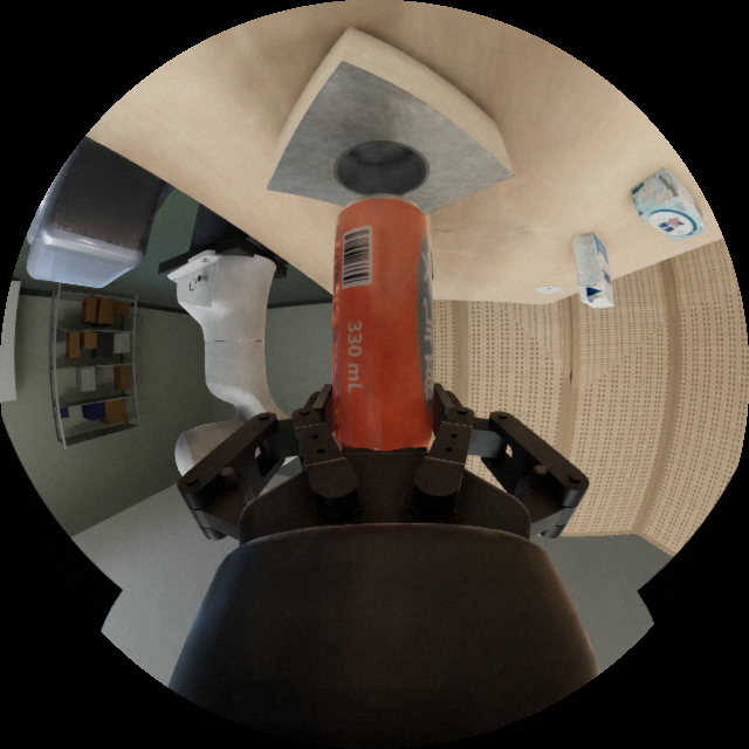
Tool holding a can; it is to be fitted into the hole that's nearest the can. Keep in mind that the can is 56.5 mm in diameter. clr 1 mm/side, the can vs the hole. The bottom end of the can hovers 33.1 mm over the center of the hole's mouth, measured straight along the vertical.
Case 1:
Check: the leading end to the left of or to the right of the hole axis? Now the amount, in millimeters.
0.5 mm left

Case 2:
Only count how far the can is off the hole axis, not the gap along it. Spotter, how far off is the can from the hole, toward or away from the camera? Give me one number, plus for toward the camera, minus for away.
-3.9 mm

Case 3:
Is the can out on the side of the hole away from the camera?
Yes

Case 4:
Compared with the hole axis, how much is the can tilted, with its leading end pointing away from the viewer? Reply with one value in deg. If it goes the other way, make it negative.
1

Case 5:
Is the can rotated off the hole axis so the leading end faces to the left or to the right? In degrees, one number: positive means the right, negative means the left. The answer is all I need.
0

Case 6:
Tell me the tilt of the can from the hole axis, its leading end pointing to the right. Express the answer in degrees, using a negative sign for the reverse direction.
0
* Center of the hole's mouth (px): [381, 172]
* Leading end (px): [381, 214]
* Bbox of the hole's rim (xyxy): [337, 143, 426, 196]
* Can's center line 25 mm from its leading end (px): [382, 248]
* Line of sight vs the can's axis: 58°
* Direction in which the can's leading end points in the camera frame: [0.00, -1.00, -0.05]
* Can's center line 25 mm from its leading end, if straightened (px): [382, 249]
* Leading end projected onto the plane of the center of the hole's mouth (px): [380, 176]
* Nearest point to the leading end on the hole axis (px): [382, 211]
